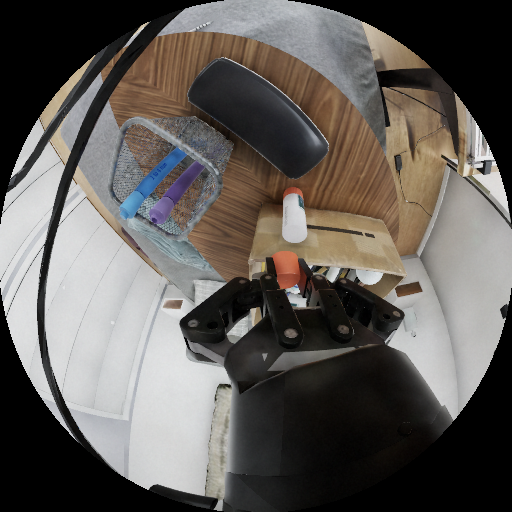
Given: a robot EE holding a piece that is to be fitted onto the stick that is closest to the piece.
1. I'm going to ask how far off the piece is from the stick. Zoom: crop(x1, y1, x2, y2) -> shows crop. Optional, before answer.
crop(240, 210, 340, 310)
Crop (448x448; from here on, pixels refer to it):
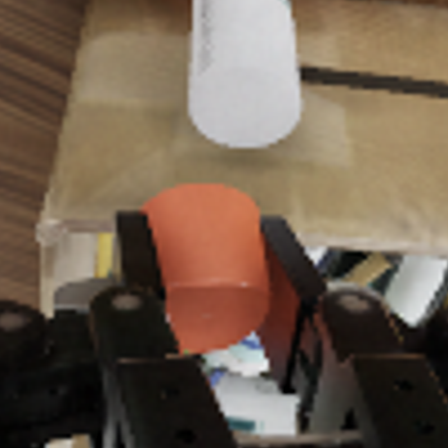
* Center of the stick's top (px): (245, 109)
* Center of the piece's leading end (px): (197, 225)
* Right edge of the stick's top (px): (301, 109)
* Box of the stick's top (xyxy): [188, 65, 301, 148]
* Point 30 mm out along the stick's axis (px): (247, 208)
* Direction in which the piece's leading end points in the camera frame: [0.03, -0.76, 0.65]
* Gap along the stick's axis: 2.76 cm
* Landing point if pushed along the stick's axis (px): (201, 135)
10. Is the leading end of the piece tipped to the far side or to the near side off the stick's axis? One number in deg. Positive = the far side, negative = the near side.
1
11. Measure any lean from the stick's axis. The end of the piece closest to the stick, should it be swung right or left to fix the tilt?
It should be swung right.
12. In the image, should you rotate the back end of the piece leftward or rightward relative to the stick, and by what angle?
Leftward, 6°
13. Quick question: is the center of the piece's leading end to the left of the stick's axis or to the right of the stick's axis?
Left
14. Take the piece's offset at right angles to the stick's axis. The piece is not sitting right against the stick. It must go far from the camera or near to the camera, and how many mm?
Near to the camera, by 8.9 mm.
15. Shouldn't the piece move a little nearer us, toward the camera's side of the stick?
Yes
